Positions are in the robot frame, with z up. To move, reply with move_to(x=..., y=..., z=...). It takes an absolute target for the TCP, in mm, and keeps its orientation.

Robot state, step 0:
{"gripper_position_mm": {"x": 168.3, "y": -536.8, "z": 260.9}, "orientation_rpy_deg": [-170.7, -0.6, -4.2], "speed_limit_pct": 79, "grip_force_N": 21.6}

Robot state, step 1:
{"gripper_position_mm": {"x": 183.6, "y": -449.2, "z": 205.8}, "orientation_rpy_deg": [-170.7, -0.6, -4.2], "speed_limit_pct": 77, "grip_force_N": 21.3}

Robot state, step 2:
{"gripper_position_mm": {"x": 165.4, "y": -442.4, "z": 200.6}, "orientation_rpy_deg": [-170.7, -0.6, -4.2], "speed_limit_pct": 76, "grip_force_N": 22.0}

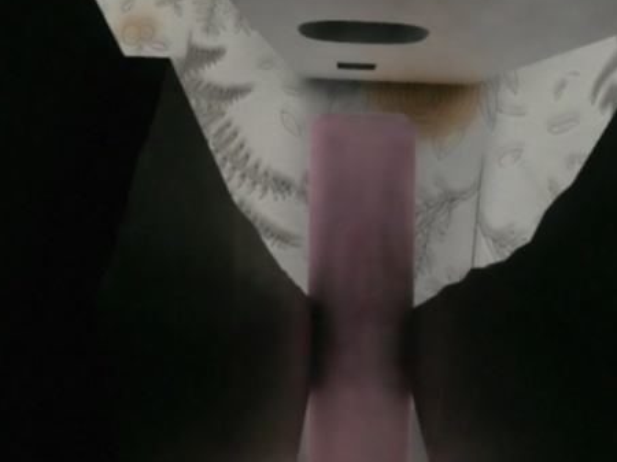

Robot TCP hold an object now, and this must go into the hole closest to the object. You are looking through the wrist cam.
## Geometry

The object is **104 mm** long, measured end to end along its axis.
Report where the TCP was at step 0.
{"x": 168.3, "y": -536.8, "z": 260.9}
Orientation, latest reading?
[-170.7, -0.6, -4.2]
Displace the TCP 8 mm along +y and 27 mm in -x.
move_to(x=138.4, y=-434.4, z=200.6)
